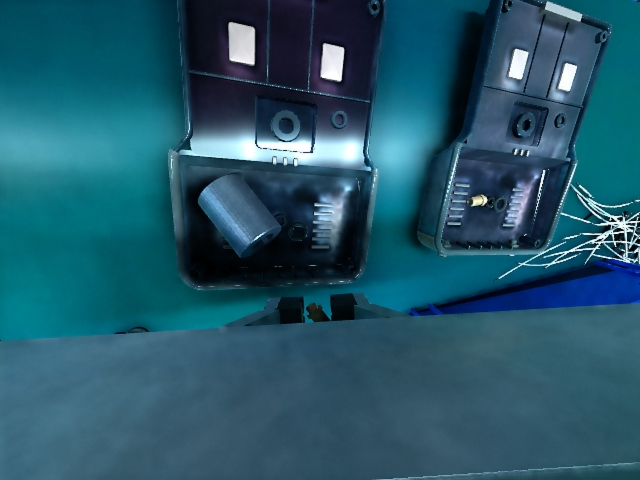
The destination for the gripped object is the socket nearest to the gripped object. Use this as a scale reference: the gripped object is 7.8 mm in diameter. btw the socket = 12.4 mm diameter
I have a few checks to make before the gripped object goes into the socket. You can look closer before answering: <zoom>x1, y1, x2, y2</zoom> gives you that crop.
<zoom>200, 190, 340, 330</zoom>
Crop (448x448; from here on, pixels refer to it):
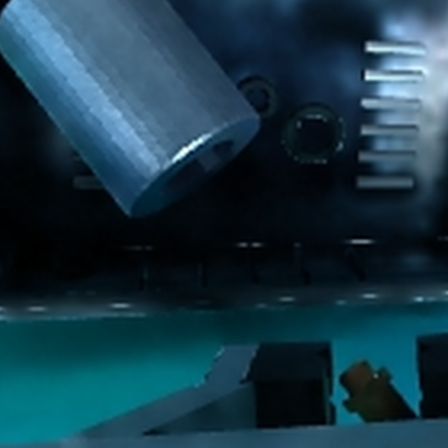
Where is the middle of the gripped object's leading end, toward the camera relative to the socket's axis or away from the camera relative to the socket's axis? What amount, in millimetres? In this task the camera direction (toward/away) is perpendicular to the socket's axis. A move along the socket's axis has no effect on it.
4.7 mm away
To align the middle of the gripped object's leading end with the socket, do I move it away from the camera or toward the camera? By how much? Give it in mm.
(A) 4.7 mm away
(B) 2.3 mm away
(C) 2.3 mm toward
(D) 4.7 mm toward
D
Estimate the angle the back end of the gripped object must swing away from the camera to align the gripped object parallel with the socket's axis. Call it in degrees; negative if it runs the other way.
3
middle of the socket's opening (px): [197, 168]
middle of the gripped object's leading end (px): [349, 367]
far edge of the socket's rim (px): [203, 175]
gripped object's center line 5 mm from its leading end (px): [372, 396]
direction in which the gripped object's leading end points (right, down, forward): [-0.64, -0.76, 0.13]
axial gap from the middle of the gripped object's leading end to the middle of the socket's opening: 34.2 mm
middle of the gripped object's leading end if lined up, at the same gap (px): [355, 367]
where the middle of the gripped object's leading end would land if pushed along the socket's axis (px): [198, 176]
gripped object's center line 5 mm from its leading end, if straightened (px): [372, 396]
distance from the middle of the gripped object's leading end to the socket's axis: 4.7 mm
